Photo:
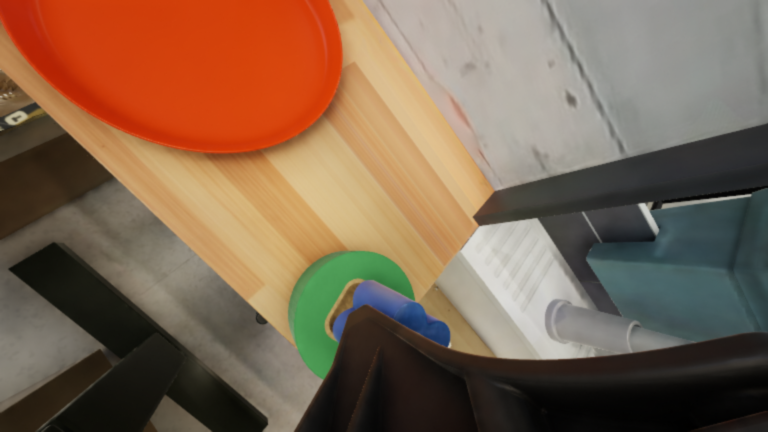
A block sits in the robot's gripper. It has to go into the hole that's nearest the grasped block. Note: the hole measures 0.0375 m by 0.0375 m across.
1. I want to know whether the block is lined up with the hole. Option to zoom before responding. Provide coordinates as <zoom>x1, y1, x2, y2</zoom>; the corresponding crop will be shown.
<zoom>220, 230, 410, 420</zoom>
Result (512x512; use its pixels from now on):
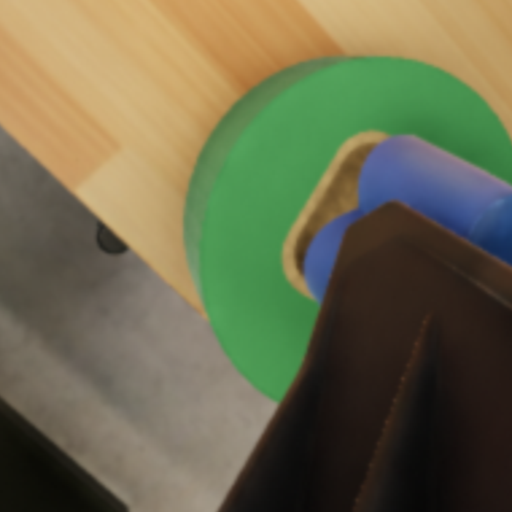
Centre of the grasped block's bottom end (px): (405, 238)
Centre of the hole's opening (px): (381, 231)
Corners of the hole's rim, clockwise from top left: (362, 128), (471, 200), (401, 335), (279, 267)
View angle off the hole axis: 25 degrees
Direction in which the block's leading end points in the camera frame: [-0.50, -0.03, 0.87]
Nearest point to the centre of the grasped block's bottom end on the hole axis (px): (444, 271)
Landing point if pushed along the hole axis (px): (349, 204)
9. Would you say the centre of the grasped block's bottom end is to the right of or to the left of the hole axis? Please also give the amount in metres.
Left, 0.009 m
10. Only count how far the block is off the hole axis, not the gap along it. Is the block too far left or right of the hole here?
left
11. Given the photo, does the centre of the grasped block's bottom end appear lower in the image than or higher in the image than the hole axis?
Higher
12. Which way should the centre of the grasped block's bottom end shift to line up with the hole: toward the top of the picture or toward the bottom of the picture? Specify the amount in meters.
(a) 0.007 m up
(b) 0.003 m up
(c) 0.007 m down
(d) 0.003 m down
c
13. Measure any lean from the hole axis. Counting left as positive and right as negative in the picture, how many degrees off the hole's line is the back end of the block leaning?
-4°
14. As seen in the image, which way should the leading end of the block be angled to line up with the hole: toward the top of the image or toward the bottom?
bottom
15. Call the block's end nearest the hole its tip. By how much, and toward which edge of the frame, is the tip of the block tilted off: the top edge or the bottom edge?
8° toward the top edge
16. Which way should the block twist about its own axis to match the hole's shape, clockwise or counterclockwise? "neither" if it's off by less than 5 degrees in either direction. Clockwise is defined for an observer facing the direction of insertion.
neither
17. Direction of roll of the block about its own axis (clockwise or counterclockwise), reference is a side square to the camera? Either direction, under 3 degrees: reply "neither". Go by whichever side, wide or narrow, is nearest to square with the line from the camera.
Counterclockwise
